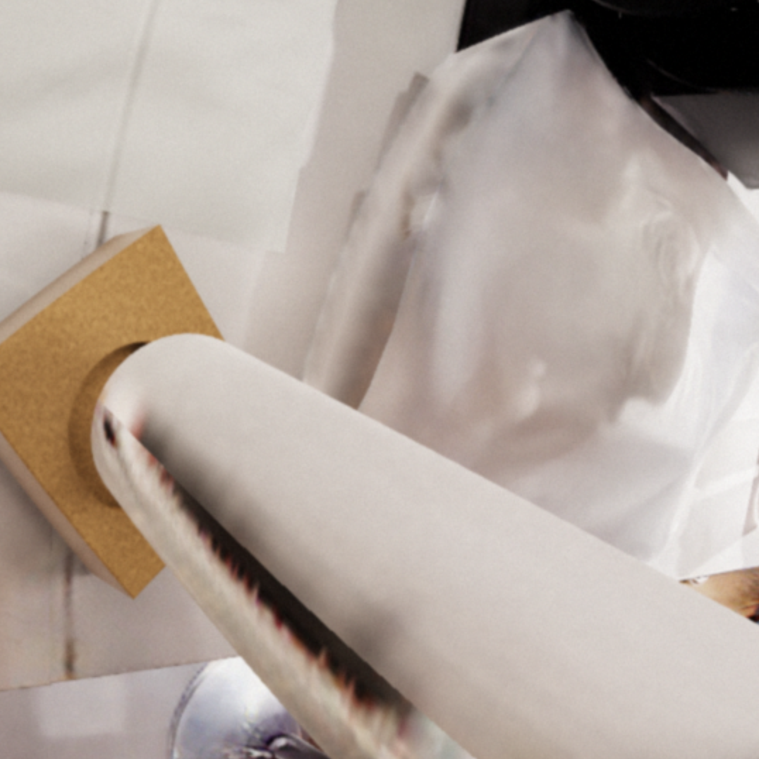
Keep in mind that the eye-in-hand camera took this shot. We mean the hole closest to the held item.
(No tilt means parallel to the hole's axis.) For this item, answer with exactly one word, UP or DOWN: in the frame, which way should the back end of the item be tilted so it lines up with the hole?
UP
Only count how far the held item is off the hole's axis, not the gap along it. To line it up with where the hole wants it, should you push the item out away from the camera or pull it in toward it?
Push out
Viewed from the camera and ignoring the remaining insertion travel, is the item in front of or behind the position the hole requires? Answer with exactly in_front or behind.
in_front
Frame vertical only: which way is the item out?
Toward the top
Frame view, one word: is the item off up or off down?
up
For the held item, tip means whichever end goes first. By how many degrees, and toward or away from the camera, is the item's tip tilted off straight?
5 degrees, away from the camera.
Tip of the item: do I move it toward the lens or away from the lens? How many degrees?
Toward the lens, 5°
